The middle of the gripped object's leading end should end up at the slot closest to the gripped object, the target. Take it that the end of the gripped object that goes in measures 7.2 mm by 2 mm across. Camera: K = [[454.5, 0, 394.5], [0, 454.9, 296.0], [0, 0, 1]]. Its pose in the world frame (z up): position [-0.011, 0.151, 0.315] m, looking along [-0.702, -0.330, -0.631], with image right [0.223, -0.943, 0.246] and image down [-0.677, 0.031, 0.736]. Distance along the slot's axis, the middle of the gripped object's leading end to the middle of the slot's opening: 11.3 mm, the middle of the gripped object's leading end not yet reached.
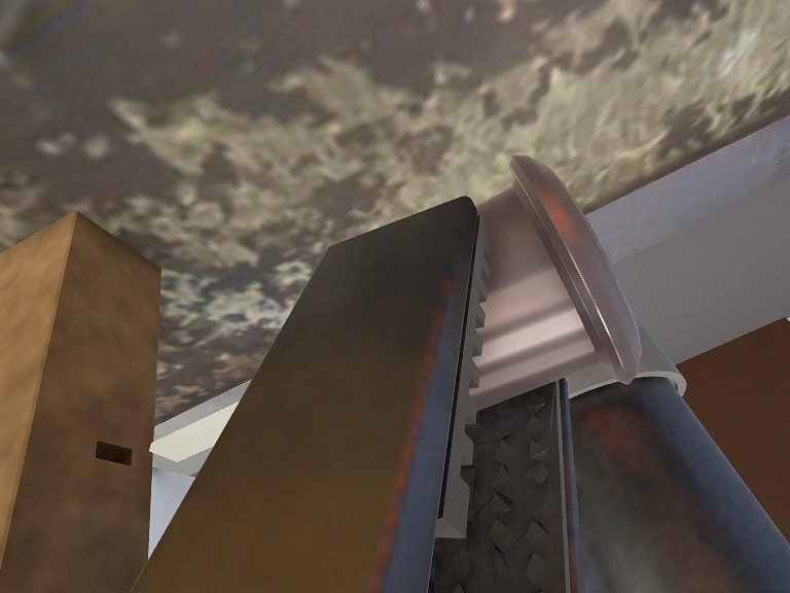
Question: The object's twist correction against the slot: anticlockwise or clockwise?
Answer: The twist correction is anticlockwise.
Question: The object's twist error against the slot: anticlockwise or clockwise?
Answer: The twist error is clockwise.
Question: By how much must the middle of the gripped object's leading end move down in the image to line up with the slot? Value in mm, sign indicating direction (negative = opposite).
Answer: -4.3
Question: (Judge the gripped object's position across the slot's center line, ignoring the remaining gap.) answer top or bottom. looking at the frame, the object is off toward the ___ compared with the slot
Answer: bottom
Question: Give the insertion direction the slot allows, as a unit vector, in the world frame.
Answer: [-0.59, 0.81, 0.00]
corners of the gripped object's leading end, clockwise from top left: x=150, y=442, x=179, y=454, x=177, y=462, x=148, y=451
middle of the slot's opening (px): x=114, y=453
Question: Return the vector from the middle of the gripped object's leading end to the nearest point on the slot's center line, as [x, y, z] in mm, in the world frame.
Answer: [1.8, 1.3, -3.6]
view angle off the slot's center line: 46°
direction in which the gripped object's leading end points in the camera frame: [-0.86, 0.43, 0.29]
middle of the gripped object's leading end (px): x=164, y=452
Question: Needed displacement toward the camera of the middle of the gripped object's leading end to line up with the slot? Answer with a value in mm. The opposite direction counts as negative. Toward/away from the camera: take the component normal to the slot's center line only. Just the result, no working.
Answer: -0.3
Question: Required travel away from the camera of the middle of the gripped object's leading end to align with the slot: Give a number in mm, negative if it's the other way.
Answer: 0.3
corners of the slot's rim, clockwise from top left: x=97, y=440, x=132, y=449, x=131, y=466, x=95, y=457
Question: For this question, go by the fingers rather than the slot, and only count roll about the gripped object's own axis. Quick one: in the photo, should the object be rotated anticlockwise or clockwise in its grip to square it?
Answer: It should be rotated clockwise in its grip.
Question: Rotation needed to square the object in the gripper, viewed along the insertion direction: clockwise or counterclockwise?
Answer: Clockwise
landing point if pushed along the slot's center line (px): x=121, y=472
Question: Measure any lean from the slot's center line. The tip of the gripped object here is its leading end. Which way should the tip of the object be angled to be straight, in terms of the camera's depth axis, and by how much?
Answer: Toward the camera, 9°
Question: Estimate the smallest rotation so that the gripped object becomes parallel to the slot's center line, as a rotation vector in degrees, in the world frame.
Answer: [4, 3, -7]
